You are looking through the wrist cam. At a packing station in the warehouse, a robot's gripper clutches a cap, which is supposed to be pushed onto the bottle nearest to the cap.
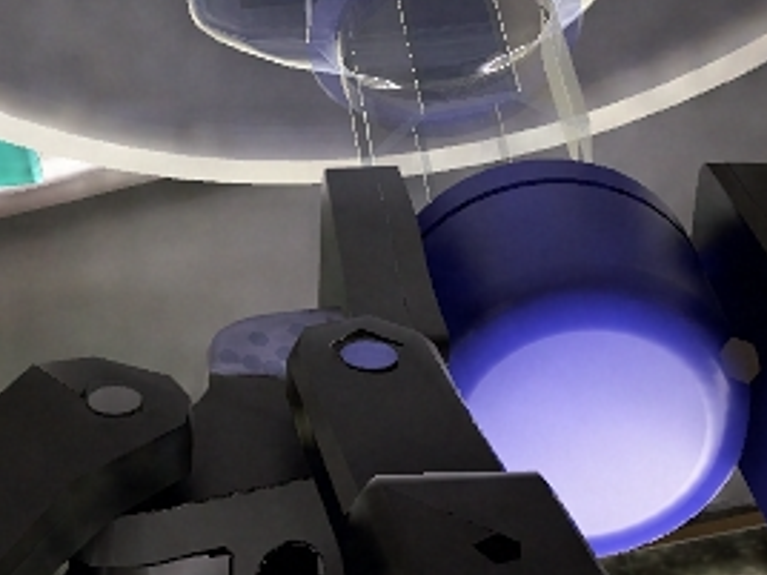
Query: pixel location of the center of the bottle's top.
[477, 172]
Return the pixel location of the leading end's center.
[538, 300]
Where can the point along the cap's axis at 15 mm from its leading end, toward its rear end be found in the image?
[566, 386]
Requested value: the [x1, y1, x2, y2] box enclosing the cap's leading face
[378, 158, 699, 432]
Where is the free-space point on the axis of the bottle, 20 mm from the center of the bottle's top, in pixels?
[514, 324]
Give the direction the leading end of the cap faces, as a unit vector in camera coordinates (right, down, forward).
[0.03, -0.41, 0.91]
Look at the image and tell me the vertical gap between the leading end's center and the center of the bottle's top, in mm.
19.0 mm
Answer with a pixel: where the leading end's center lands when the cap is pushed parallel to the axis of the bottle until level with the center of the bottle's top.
[501, 156]
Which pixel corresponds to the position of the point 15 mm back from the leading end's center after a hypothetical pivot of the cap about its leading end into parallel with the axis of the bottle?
[571, 430]
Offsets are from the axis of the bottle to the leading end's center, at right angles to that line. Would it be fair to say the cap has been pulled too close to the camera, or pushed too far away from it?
pulled
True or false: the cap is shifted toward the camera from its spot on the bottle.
True
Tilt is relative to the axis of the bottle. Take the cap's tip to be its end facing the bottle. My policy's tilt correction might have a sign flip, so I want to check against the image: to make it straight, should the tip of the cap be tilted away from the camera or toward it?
The tip should be tilted toward the camera.
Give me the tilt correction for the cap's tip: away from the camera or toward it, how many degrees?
Toward the camera, 23°
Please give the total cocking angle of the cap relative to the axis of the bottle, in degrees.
23°
